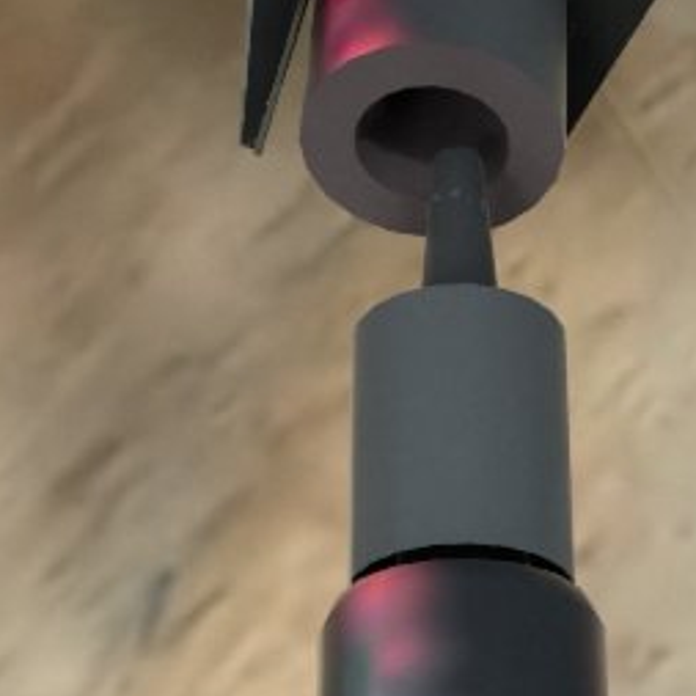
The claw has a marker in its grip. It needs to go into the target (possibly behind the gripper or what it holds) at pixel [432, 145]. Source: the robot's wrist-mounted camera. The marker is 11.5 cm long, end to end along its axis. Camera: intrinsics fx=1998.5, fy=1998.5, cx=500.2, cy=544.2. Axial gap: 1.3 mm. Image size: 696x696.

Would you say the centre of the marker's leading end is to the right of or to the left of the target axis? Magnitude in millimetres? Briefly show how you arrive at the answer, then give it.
Leading end at [457, 158], target at [432, 145]
Gap along the axis ≈ 1.3 mm
Pushed straight in, it lands at [458, 142]
Its miss has a component of 26.1 px to the right
Scale that way ≈ 17.35 px/mm
Offset = 26.1 / 17.35 = 1.5 mm
Answer: 1.5 mm right
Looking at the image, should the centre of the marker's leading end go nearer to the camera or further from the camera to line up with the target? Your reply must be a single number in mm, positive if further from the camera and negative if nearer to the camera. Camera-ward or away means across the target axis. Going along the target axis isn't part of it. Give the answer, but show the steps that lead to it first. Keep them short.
Leading end at [457, 158], target at [432, 145]
Gap along the axis ≈ 1.3 mm
Pushed straight in, it lands at [458, 142]
Its miss has a component of 4.5 px nearer to the camera
Scale that way ≈ 12.71 px/mm
Offset = 4.5 / 12.71 = 0.4 mm
Answer: 0.4
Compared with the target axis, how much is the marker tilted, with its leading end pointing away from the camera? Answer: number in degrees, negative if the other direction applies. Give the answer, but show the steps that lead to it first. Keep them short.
Leading end at [457, 158]
20 mm back along its center line: [460, 466]
If it were straight, that would be at [442, 434]
The difference has a component of 34.3 px further from the camera
At about 11.64 px/mm, that's 34.3 / 11.64 = 2.9 mm
Its tail end leans asin(2.9 / 20) = 8° that way, so its leading end points nearer to the camera
Answer: -8
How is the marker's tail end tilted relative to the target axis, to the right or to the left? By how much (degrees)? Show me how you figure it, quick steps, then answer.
Leading end at [457, 158]
20 mm back along its center line: [460, 466]
If it were straight, that would be at [442, 434]
The difference has a component of 21.0 px to the right
At about 19.16 px/mm, that's 21.0 / 19.16 = 1.1 mm
Its tail end leans asin(1.1 / 20) = 3° that way, so its leading end points to the left
Answer: 3° right
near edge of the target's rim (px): [435, 85]
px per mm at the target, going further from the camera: 12.7
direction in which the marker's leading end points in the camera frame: [-0.02, -0.90, 0.44]
